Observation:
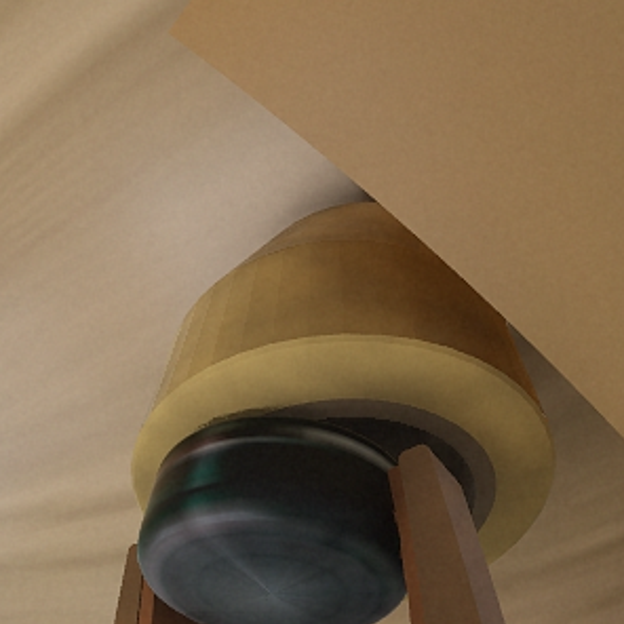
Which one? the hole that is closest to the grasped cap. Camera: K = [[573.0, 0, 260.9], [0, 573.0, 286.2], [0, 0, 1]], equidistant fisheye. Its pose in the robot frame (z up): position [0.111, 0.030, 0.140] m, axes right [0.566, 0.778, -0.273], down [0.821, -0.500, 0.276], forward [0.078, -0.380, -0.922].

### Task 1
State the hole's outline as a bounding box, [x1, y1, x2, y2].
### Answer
[213, 417, 475, 577]

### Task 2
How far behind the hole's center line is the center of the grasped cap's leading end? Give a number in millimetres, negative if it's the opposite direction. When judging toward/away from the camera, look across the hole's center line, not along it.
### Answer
-3.3

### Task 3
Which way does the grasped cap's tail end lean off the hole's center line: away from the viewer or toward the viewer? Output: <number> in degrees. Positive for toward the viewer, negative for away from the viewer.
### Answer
0

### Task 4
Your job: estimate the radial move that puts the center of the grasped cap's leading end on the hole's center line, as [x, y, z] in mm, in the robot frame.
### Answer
[8.2, 6.1, -2.6]

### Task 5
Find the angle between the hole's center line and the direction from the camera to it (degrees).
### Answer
53

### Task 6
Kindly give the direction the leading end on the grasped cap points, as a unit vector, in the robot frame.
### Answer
[-0.29, 0.01, -0.96]

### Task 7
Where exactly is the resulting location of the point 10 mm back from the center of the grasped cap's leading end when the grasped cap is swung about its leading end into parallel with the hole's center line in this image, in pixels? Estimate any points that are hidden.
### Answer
[278, 557]

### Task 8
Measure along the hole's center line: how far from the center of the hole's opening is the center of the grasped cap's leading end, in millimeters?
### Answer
1.7 mm

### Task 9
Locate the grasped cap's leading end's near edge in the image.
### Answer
[280, 412]

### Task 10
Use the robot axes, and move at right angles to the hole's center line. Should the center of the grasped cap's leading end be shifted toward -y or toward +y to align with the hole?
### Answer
+y

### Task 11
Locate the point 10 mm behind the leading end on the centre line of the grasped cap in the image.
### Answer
[277, 557]

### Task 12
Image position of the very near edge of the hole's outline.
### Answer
[352, 417]

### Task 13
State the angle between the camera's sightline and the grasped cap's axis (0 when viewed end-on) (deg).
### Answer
52

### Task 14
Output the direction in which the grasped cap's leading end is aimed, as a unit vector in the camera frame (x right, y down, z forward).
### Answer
[0.11, -0.50, 0.86]

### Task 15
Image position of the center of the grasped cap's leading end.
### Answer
[282, 505]

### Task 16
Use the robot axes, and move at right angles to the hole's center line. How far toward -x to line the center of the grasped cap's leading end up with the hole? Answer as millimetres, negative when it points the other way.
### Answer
-8.2

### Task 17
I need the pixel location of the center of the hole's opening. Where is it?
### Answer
[344, 511]

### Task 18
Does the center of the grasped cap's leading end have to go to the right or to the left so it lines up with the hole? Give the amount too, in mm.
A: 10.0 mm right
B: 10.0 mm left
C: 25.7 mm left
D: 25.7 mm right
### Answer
A
